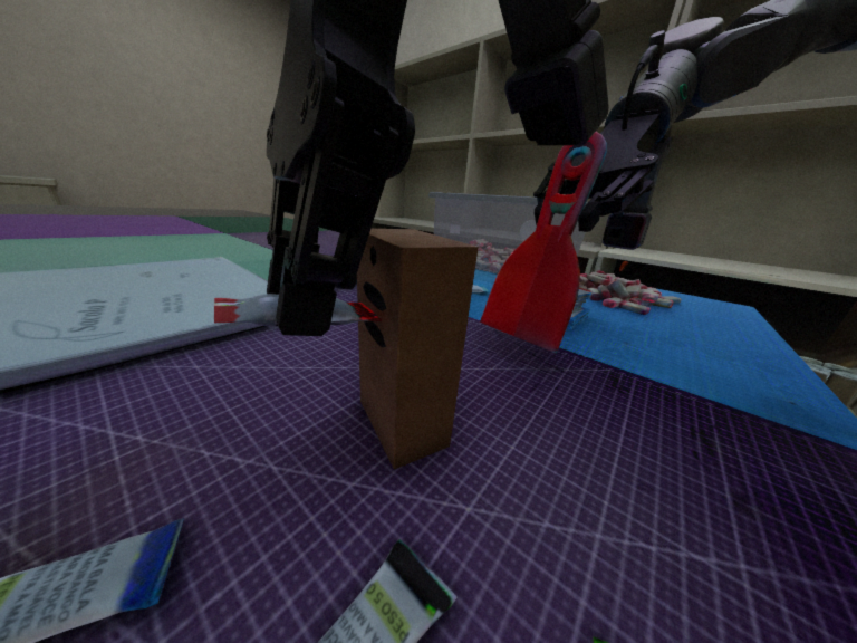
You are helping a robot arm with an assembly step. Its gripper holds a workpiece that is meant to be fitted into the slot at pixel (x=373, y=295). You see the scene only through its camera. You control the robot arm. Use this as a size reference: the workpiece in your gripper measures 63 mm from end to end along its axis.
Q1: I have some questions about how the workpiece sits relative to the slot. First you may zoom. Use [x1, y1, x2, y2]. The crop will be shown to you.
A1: [170, 180, 440, 450]
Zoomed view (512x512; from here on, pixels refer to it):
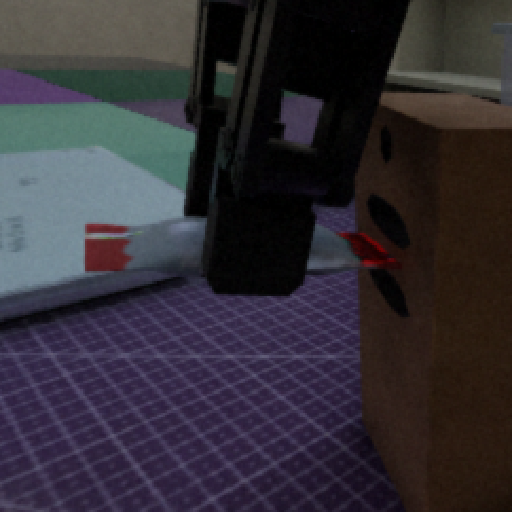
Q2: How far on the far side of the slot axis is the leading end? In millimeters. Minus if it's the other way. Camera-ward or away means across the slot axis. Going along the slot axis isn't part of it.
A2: 2.6
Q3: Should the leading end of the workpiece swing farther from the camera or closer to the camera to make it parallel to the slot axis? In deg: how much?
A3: Closer, 7°
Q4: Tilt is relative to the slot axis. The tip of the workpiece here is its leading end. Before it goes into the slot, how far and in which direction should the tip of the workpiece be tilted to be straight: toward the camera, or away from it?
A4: 7° toward the camera
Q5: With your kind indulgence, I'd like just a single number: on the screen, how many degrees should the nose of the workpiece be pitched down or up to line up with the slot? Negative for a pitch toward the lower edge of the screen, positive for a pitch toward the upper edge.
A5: +7°
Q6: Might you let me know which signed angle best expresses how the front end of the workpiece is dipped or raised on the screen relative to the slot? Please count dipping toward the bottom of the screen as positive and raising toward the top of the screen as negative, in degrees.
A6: +7°
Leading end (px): [382, 249]
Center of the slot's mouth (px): [386, 219]
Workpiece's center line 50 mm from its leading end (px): [160, 247]
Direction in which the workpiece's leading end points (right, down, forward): [0.81, -0.01, 0.59]
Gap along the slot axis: 1.3 mm
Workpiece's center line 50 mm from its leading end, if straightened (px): [162, 276]
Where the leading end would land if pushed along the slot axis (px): [386, 248]
